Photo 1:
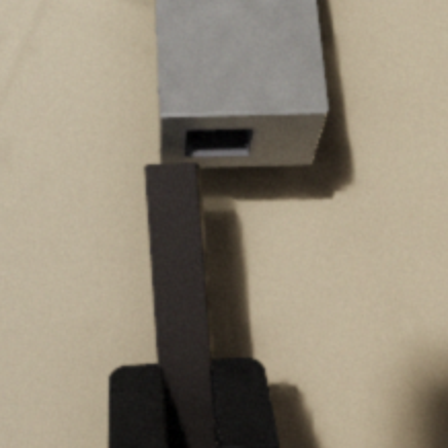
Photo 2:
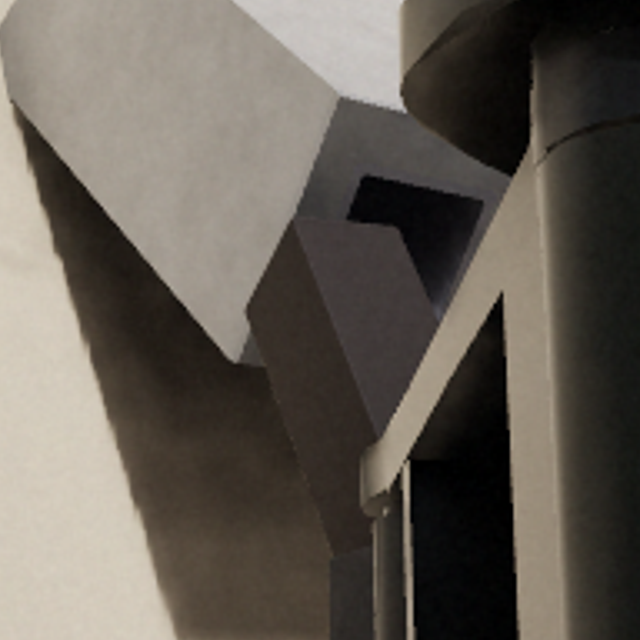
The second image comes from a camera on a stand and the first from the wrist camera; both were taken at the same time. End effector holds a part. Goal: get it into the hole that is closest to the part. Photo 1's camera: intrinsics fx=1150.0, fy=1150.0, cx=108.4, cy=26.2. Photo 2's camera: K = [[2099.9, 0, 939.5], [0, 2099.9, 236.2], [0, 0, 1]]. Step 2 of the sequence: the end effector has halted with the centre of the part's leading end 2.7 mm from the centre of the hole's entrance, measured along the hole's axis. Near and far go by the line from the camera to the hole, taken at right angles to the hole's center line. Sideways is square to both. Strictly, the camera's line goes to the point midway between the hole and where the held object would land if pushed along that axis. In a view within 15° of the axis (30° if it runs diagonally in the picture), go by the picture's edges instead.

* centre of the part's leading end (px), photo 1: (172,163)
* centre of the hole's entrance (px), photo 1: (218,143)
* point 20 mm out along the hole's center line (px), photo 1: (226,273)
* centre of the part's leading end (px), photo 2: (320,266)
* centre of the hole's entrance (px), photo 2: (399,255)
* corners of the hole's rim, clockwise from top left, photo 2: (363,173), (486,200), (433,331), (309,311)
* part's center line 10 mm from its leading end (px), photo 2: (361,375)
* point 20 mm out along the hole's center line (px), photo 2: (532,381)
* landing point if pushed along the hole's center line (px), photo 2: (304,249)
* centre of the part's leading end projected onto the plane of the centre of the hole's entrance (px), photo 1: (171,146)
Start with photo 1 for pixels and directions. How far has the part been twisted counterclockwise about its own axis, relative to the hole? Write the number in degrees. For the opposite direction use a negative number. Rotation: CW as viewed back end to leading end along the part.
6
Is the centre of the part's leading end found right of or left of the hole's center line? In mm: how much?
left, 7 mm
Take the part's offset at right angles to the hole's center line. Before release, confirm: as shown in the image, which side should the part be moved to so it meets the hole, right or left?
Right
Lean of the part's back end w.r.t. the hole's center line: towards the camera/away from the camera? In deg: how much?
away, 21 deg
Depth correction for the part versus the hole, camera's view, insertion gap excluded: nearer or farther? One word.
nearer
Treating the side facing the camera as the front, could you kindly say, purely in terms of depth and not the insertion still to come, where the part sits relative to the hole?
Behind it
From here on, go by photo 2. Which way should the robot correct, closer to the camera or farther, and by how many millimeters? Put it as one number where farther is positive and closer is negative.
+6 mm
